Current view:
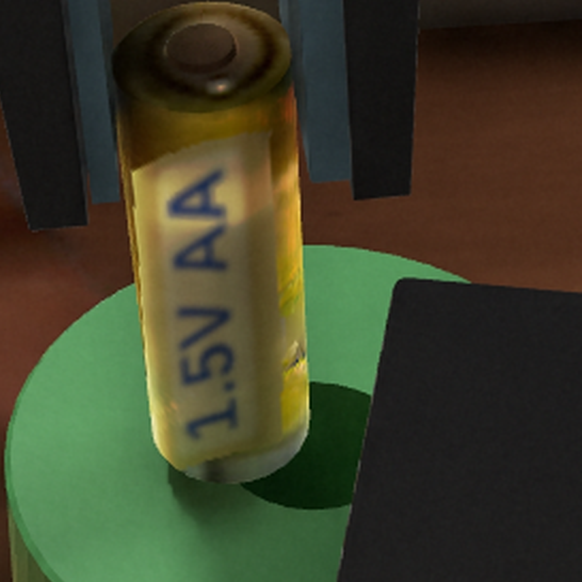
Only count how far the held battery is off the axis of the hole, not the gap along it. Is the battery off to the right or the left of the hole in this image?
The left
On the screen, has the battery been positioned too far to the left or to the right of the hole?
It has been positioned too far to the left.
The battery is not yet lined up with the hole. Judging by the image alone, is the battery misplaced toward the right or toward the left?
Toward the left
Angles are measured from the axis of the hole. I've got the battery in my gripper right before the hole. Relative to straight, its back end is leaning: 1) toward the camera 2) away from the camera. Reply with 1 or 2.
1
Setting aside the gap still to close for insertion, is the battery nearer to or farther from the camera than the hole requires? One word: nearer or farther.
nearer
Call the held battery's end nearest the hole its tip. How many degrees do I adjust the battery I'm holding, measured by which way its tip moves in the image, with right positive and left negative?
-4°
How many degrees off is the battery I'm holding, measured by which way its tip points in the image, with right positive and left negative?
4°
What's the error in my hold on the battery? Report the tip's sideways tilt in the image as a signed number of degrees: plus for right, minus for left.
4°
